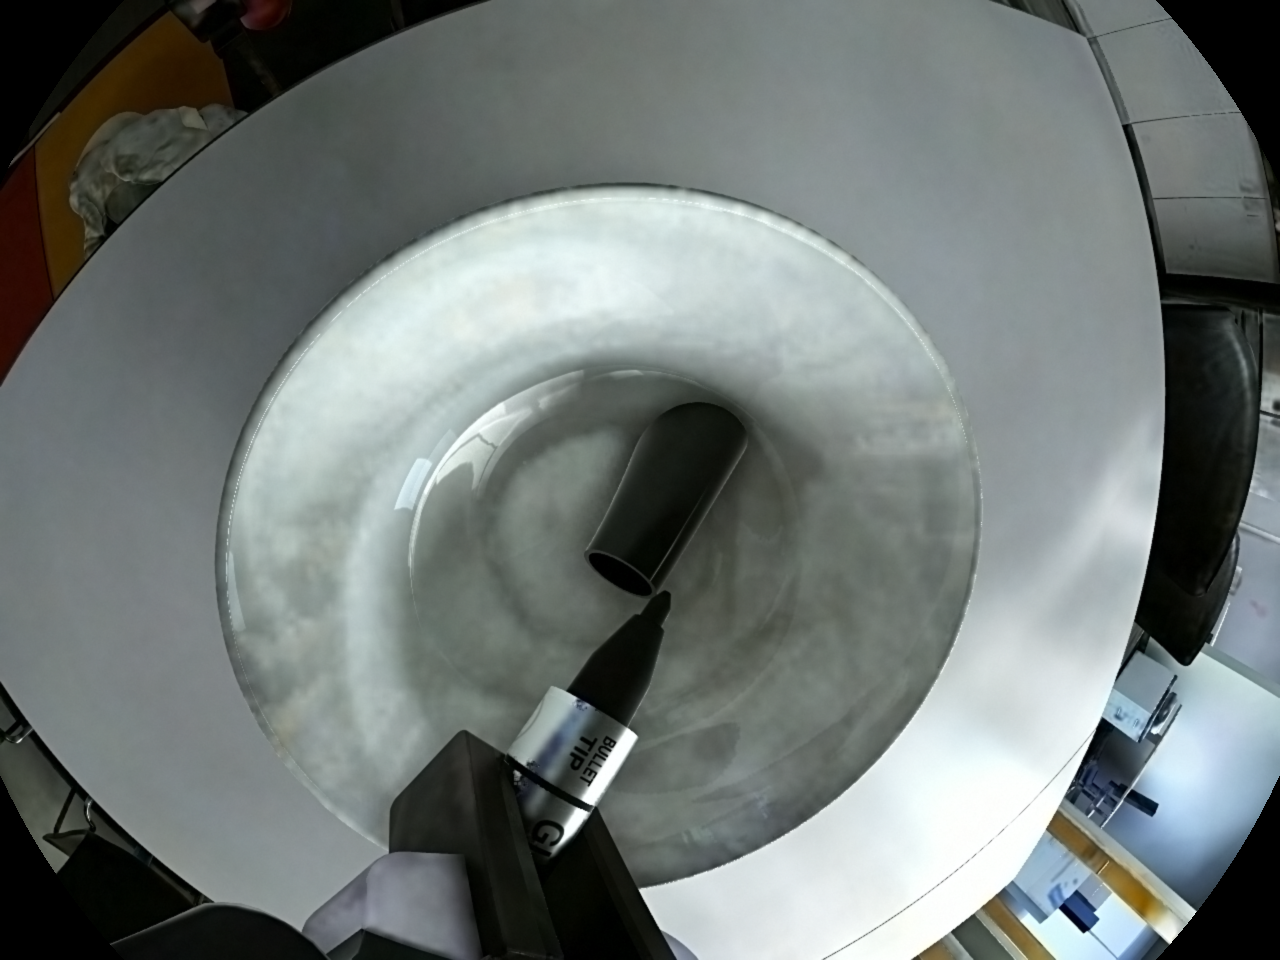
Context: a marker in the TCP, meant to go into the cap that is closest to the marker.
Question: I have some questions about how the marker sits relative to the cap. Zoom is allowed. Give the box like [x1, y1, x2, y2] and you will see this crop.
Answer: [540, 480, 840, 780]
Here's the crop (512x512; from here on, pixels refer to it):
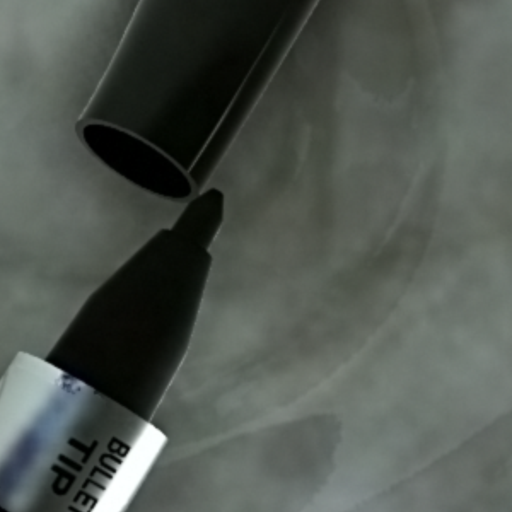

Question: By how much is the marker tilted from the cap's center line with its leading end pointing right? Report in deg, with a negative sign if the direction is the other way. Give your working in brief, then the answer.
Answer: Leading end at [218, 190]
30 mm back along its center line: [55, 455]
If it were straight, that would be at [60, 457]
The difference has a component of 6.1 px left
At about 11.33 px/mm, that's 6.1 / 11.33 = 0.5 mm
Its tail end leans asin(0.5 / 30) = 1° that way, so its leading end points right
Answer: 1

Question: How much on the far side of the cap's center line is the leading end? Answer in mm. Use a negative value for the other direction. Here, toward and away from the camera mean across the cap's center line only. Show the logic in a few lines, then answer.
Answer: Leading end at [218, 190], cap at [136, 162]
Gap along the axis ≈ 0.9 mm
Pushed straight in, it lands at [222, 183]
Its miss has a component of 25.4 px toward the camera
Scale that way ≈ 3.2 px/mm
Offset = 25.4 / 3.2 = 7.9 mm
Answer: -7.9

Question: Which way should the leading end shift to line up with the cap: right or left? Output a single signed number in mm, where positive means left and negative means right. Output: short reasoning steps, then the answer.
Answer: Leading end at [218, 190], cap at [136, 162]
Gap along the axis ≈ 0.9 mm
Pushed straight in, it lands at [222, 183]
Its miss has a component of 84.9 px right
Scale that way ≈ 9.67 px/mm
Offset = 84.9 / 9.67 = 8.8 mm
Answer: 8.8

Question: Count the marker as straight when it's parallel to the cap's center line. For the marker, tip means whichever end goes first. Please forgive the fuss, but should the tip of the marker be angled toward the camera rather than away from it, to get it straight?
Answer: Yes

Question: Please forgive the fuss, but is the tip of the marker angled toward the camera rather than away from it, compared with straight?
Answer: No
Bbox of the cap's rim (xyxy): [82, 124, 190, 197]
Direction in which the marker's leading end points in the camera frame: [0.49, -0.70, 0.53]
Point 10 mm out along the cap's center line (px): [88, 238]
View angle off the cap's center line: 71°
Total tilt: 3°
